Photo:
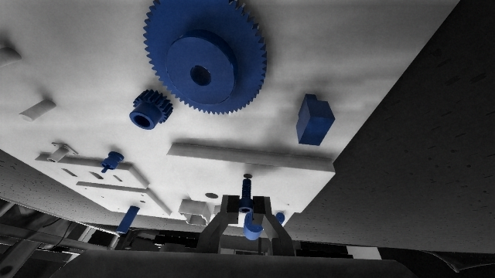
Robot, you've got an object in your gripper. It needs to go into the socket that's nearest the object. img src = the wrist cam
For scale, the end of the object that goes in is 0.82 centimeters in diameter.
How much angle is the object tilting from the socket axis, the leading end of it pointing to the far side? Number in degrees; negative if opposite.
5
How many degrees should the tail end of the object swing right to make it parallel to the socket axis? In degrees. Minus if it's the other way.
-4
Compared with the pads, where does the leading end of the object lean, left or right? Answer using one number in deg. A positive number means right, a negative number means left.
1
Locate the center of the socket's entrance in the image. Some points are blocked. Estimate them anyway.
(247, 176)
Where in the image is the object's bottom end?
(246, 180)
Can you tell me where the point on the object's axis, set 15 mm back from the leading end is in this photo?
(246, 195)
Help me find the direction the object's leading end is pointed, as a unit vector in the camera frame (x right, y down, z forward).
[0.03, -0.68, 0.74]
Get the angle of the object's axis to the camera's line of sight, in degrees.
58°
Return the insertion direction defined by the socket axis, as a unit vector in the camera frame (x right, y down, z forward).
[0.10, -0.73, 0.68]
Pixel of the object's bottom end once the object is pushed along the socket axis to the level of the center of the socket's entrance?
(247, 177)
